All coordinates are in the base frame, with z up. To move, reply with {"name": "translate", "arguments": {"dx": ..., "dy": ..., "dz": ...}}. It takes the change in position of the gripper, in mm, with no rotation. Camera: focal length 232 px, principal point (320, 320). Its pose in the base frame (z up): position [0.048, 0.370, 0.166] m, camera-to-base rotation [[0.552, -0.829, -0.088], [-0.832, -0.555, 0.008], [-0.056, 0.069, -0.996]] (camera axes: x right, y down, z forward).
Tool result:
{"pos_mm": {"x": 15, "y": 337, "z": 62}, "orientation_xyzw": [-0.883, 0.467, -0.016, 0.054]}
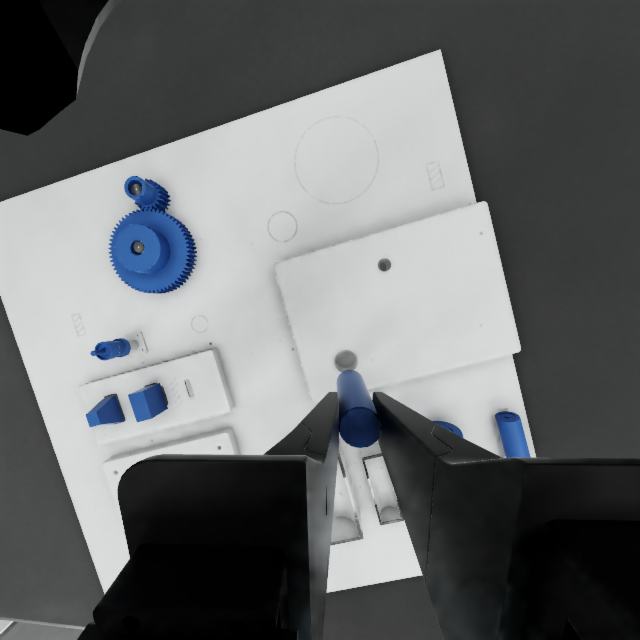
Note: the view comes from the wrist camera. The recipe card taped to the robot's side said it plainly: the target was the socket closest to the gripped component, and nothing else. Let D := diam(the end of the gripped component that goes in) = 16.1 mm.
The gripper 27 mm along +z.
{"name": "translate", "arguments": {"dx": 0, "dy": 0, "dz": 27}}
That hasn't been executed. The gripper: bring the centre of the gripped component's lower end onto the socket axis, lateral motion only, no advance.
{"name": "translate", "arguments": {"dx": 4, "dy": 3, "dz": 0}}
